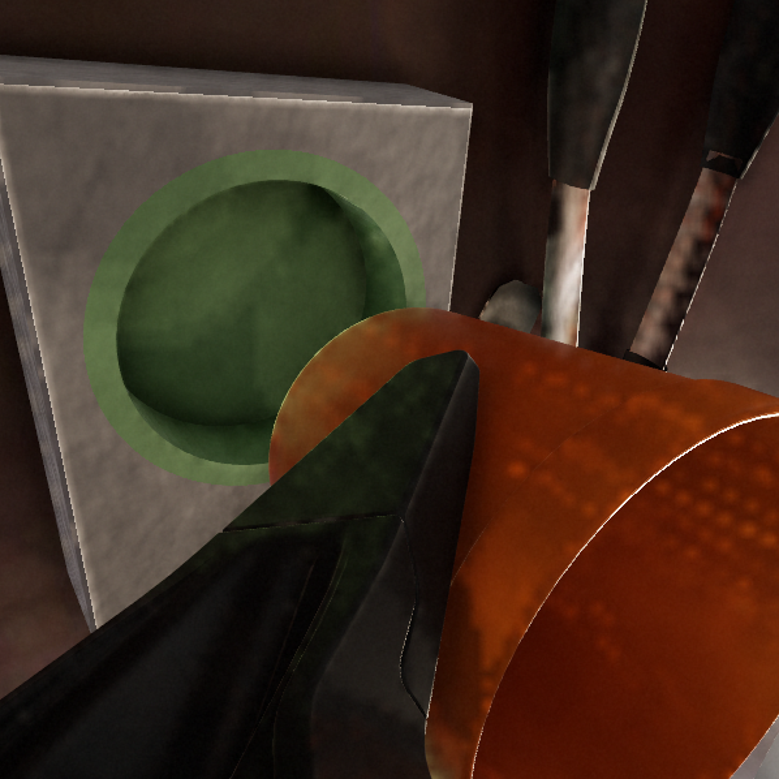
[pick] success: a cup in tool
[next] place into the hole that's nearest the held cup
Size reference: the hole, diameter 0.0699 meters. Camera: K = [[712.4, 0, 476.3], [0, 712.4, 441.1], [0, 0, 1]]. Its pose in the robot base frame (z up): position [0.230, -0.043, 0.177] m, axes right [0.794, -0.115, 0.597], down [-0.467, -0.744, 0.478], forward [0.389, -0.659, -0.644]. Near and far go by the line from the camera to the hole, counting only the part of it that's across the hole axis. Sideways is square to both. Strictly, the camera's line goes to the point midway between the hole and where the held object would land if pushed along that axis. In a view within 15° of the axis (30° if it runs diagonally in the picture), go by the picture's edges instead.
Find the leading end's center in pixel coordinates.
(399, 440)
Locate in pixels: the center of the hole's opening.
(278, 335)
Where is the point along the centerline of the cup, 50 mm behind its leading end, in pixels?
(539, 548)
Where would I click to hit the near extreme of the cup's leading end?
(307, 357)
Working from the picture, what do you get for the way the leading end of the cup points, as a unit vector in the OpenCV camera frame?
[-0.56, -0.37, 0.74]
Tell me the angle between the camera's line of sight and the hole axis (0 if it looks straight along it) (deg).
33°
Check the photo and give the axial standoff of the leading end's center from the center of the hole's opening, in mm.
33 mm
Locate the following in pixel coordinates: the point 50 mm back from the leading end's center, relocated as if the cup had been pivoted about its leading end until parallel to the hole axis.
(546, 573)
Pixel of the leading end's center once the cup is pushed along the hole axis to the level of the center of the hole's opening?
(331, 378)
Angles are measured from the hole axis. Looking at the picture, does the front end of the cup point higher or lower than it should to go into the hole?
lower
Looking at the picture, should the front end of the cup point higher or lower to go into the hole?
higher
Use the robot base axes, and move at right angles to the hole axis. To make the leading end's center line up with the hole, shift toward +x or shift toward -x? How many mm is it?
-x, 9 mm
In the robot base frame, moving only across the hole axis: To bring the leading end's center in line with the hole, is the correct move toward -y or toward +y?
+y
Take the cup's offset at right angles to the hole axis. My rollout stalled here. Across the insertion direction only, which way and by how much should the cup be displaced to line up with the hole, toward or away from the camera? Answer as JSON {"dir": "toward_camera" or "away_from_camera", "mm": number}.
{"dir": "toward_camera", "mm": 20}
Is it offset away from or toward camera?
Away
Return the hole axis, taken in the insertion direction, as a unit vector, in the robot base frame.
[0.00, 0.00, -1.00]
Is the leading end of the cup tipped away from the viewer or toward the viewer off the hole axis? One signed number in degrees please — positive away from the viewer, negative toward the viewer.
8
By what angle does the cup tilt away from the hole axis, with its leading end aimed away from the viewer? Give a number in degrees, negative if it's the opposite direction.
8
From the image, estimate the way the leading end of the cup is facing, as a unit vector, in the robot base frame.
[0.01, -0.14, -0.99]
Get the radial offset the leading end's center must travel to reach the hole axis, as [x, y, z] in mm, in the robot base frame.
[-9.0, 17.5, 0.0]
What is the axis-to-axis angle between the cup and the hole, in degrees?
8°
